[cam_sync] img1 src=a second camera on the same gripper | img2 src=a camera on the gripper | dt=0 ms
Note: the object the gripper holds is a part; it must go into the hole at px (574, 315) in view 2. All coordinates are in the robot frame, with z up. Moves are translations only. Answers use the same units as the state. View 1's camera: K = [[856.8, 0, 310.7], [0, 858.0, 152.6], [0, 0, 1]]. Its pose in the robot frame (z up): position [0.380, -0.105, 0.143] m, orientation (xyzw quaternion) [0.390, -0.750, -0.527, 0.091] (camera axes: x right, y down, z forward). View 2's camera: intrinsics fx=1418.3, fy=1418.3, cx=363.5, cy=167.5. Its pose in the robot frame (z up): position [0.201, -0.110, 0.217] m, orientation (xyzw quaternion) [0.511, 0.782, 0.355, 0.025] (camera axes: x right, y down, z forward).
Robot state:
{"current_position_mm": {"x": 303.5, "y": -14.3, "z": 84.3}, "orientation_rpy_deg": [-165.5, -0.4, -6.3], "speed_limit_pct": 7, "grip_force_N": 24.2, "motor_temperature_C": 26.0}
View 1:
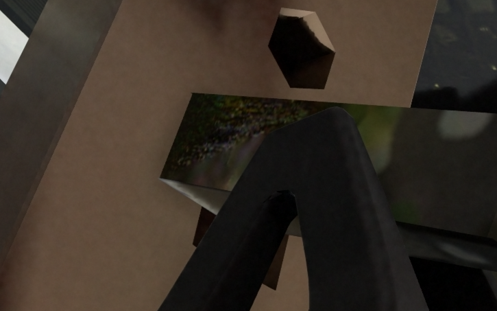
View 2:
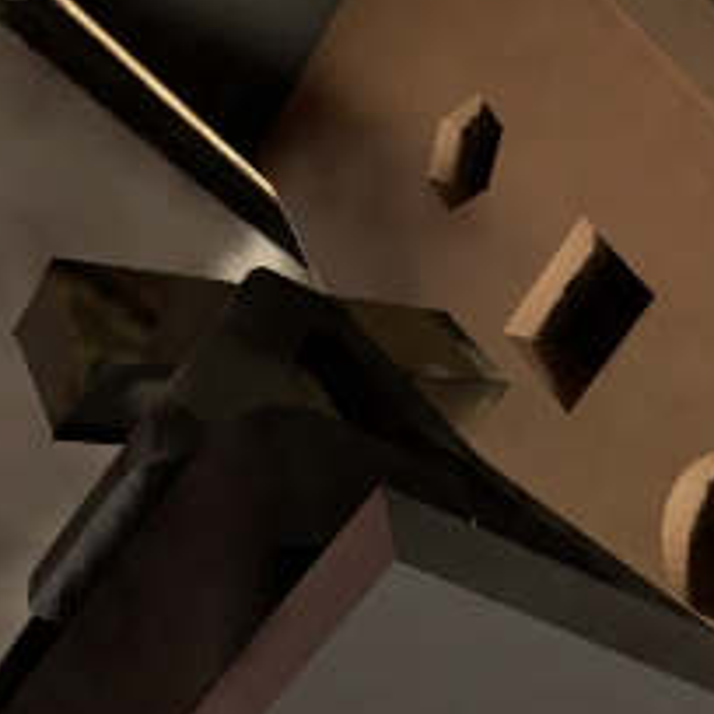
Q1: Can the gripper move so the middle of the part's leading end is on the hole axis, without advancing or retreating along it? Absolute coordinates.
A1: {"x": 284.2, "y": -14.3, "z": 85.6}
